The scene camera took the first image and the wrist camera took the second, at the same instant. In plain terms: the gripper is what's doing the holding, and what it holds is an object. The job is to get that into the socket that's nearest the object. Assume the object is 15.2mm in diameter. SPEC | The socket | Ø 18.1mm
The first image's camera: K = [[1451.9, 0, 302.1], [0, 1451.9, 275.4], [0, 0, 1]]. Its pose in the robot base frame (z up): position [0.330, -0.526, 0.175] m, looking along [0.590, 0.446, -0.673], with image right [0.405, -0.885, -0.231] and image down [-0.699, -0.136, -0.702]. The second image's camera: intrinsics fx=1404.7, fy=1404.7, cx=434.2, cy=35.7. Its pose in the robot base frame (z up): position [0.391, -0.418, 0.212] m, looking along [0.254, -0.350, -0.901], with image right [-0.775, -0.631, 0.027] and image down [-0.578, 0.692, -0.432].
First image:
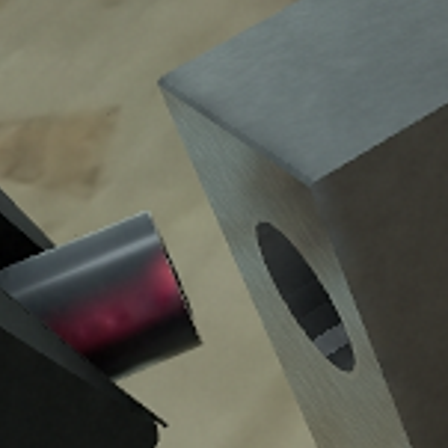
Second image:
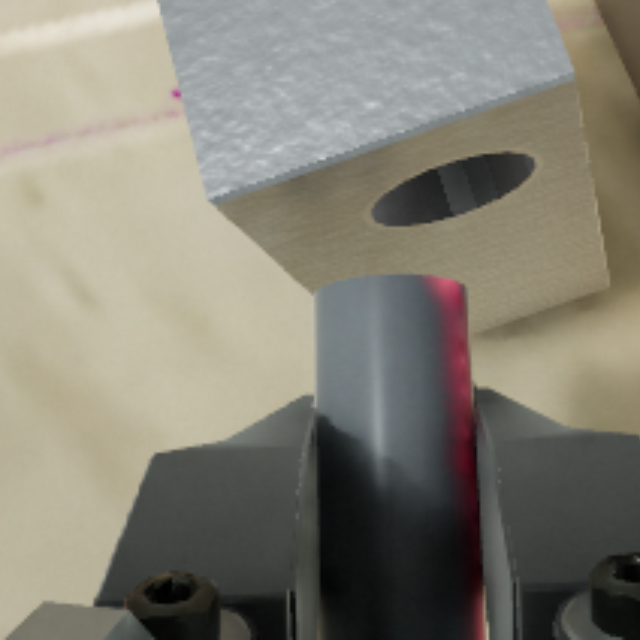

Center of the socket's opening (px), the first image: (304, 297)
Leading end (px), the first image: (176, 277)
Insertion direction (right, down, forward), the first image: [0.83, -0.51, 0.24]
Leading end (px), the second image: (390, 294)
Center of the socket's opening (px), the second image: (453, 190)
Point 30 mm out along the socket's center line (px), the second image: (547, 473)
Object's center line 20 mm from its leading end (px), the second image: (397, 504)
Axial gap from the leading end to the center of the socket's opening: 9.4 mm
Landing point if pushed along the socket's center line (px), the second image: (364, 207)
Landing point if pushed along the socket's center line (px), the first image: (251, 232)

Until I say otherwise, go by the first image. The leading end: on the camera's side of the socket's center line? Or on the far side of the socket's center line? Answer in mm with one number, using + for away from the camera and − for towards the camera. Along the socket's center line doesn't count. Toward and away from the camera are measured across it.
5.2

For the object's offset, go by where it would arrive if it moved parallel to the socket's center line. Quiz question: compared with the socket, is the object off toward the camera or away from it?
Away from it

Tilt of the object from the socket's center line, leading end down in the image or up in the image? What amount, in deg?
9 deg down

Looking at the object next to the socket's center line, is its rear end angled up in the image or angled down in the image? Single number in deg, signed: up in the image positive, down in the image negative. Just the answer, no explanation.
9

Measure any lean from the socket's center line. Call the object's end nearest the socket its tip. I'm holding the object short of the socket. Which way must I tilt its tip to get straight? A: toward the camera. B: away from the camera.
B

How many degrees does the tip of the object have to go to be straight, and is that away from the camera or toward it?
12°, away from the camera
